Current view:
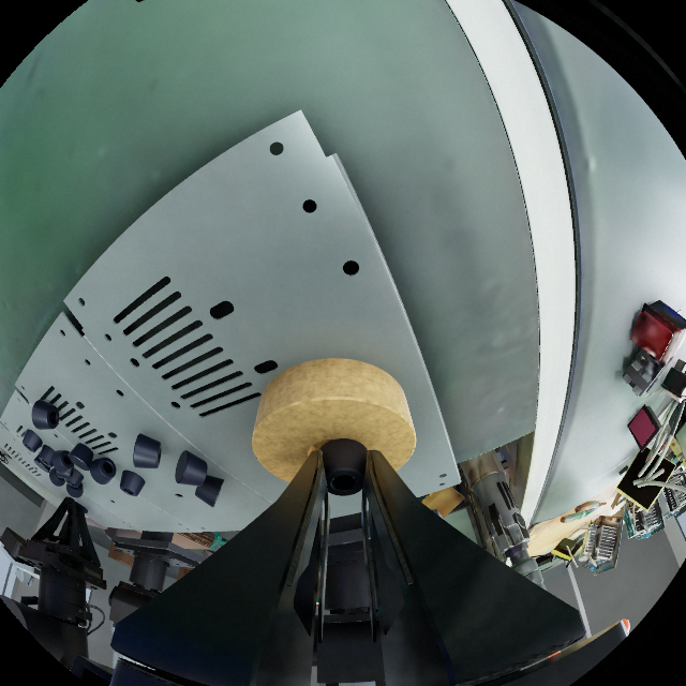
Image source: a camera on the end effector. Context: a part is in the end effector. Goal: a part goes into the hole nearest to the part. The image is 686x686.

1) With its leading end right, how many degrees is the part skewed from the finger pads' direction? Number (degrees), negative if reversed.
-0.7
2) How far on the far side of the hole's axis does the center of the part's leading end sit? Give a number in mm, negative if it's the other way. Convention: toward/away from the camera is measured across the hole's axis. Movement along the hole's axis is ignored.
-3.0
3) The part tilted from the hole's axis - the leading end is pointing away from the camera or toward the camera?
away
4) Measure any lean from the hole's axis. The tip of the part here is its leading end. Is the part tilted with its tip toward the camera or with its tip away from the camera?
It's tilted 12.8° with its tip away from the camera.
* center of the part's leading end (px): x=342, y=456
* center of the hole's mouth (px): x=334, y=454
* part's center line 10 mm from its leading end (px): x=343, y=477
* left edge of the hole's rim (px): x=307, y=455
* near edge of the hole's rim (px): x=333, y=439
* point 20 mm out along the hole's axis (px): x=336, y=504
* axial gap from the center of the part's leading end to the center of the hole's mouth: 3.1 mm
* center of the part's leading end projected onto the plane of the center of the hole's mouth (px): x=342, y=449
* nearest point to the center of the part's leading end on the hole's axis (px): x=334, y=461
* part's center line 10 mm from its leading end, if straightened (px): x=344, y=481
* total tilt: 12.8°
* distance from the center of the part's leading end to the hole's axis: 4.2 mm
